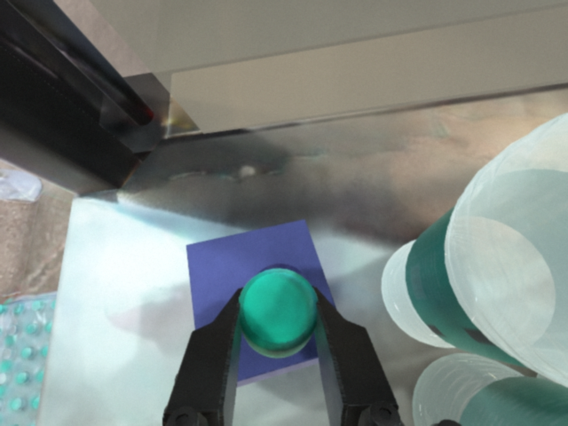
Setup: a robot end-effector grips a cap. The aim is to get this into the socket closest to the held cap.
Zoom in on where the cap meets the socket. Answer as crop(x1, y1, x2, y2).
crop(110, 176, 360, 426)
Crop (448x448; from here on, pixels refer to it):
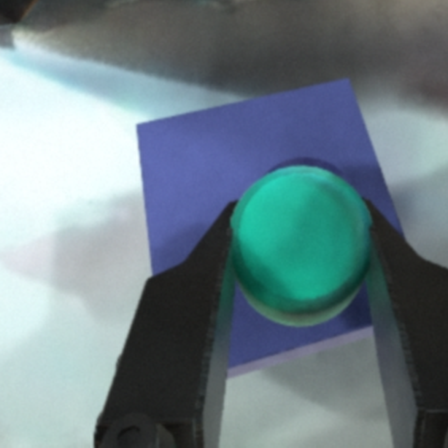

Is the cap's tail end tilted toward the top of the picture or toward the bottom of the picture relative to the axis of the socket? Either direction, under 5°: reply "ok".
ok

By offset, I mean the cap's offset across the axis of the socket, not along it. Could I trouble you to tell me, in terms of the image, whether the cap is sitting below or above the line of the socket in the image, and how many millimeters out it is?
Below, 17.7 mm

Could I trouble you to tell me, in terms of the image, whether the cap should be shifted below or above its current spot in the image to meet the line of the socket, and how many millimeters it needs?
Above, 17.7 mm

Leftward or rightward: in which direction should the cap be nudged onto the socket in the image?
Rightward

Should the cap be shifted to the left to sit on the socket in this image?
No
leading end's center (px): (300, 253)
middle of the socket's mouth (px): (304, 209)
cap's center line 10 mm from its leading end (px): (301, 242)
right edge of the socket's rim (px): (360, 209)
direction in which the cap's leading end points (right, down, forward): [-0.04, 0.54, 0.84]
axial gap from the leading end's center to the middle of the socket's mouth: 23.0 mm
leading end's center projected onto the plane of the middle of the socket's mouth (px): (299, 274)
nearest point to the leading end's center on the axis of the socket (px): (306, 180)
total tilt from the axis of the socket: 1°
